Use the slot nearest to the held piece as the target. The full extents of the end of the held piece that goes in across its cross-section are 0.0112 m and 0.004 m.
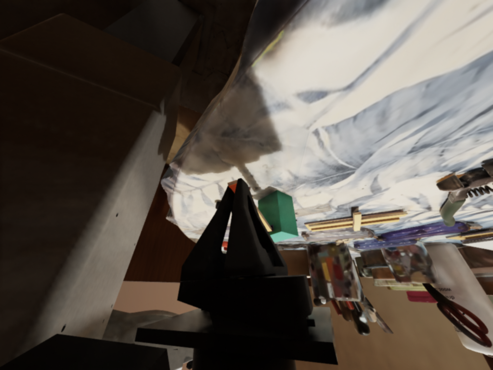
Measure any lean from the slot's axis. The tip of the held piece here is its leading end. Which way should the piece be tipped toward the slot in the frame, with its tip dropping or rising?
rising
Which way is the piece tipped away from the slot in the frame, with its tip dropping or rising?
dropping
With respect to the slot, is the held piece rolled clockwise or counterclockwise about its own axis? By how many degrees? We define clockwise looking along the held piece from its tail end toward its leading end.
Can't tell exactly from this view: somewhere between 3° clockwise and 35° counterclockwise. A closer look or another angle would help.
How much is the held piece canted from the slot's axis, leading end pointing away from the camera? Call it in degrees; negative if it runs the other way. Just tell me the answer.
+23
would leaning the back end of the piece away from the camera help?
yes
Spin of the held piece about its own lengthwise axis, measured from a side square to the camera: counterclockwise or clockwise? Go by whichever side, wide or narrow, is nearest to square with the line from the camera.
clockwise
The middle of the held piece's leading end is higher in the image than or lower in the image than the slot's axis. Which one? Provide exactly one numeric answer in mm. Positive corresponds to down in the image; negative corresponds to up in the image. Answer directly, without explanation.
+1.4
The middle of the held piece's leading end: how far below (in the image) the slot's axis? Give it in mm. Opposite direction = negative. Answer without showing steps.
+1.4
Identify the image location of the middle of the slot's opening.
(268, 229)
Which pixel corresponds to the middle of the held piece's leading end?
(267, 230)
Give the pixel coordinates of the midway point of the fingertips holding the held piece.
(238, 183)
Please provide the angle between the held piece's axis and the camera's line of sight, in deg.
30°
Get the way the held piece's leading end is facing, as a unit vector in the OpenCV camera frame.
[0.41, 0.61, 0.68]
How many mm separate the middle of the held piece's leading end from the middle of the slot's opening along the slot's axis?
3.1 mm
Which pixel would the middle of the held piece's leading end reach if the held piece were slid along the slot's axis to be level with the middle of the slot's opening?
(269, 230)
